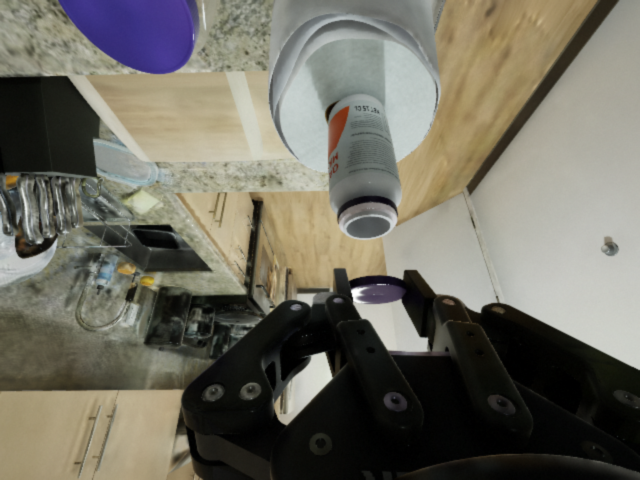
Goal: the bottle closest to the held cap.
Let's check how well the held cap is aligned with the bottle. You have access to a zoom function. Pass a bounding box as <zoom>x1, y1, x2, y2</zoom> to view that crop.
<zoom>320, 190, 450, 320</zoom>
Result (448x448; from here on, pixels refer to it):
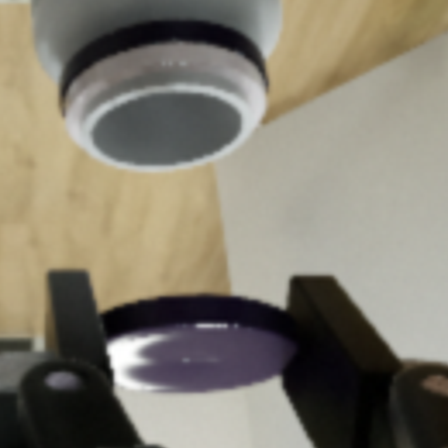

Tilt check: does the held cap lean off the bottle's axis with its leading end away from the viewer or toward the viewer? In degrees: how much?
2 degrees away

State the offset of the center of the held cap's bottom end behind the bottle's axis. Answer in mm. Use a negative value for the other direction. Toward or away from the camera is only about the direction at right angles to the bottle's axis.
8.1

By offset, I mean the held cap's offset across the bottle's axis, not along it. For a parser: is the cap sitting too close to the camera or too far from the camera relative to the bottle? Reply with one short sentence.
It is too far from the camera.

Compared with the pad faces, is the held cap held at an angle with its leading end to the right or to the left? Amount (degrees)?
Unclear from this view: probably between 12 degrees left and 17 degrees right. A closer look or another angle would help.
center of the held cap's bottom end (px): (186, 335)
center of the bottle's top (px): (166, 132)
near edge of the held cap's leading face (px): (182, 293)
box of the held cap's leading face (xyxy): [78, 293, 299, 369]
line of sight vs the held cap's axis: 70 degrees
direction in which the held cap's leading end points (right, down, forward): [0.02, -0.87, 0.50]

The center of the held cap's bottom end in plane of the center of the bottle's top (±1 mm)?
no
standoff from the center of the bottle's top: 36.7 mm
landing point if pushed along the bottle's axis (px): (167, 153)
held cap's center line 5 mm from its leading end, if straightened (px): (189, 362)
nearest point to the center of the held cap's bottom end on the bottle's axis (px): (186, 319)
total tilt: 2 degrees
